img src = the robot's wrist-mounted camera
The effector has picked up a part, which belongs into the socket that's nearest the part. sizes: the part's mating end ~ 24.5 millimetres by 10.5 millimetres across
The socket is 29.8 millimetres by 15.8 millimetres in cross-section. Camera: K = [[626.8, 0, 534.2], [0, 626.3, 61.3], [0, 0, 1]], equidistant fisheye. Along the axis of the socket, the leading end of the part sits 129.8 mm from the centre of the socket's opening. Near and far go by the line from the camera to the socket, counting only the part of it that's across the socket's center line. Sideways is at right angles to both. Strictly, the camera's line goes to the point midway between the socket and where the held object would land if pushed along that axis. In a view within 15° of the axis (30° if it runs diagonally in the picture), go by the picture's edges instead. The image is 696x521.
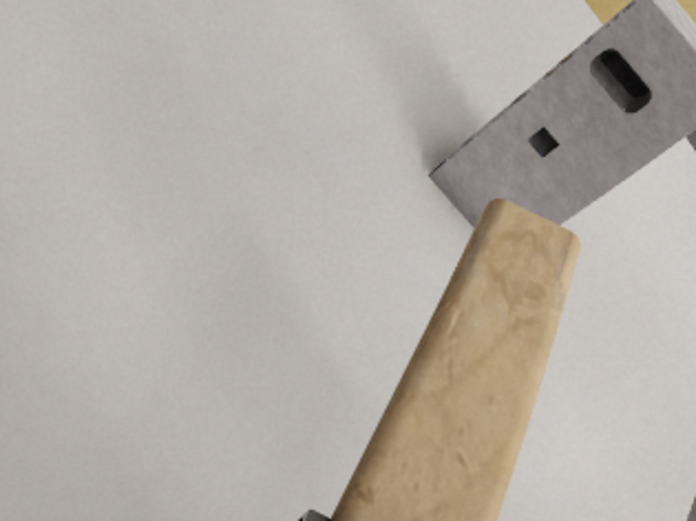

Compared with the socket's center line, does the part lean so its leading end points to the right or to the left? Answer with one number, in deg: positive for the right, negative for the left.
-7

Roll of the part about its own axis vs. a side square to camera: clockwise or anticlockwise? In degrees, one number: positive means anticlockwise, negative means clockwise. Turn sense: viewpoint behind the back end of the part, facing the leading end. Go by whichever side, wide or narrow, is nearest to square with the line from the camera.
-8

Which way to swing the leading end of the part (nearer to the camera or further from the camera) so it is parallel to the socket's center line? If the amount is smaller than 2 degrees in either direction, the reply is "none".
Further

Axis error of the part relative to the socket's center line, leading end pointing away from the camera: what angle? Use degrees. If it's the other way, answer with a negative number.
-10

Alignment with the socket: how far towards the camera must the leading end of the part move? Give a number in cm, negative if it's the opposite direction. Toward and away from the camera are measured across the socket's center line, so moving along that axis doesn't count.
-0.02

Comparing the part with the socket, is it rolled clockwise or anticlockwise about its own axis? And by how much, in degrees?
21 degrees anticlockwise

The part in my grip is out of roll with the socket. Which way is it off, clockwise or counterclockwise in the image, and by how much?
Counterclockwise, by 21°.

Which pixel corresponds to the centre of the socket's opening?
[620, 81]

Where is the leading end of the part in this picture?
[532, 228]

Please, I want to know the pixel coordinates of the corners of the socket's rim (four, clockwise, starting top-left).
[584, 66], [611, 43], [656, 97], [628, 118]

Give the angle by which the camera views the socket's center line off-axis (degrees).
18

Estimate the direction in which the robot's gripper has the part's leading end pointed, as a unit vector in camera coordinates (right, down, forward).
[0.24, -0.44, 0.86]

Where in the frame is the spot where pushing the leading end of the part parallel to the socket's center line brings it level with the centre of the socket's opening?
[619, 80]
